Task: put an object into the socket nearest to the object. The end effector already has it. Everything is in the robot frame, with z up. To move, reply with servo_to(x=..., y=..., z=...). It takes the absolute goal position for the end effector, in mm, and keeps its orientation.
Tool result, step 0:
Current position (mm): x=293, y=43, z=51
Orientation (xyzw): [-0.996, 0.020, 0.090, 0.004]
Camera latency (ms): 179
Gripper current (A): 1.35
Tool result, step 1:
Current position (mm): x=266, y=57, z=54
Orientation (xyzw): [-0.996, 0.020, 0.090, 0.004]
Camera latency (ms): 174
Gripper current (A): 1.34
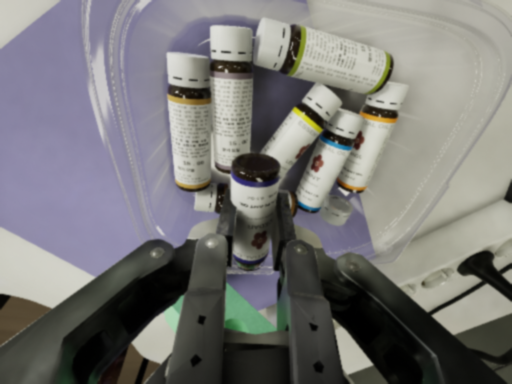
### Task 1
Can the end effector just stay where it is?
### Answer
servo_to(x=266, y=57, z=54)
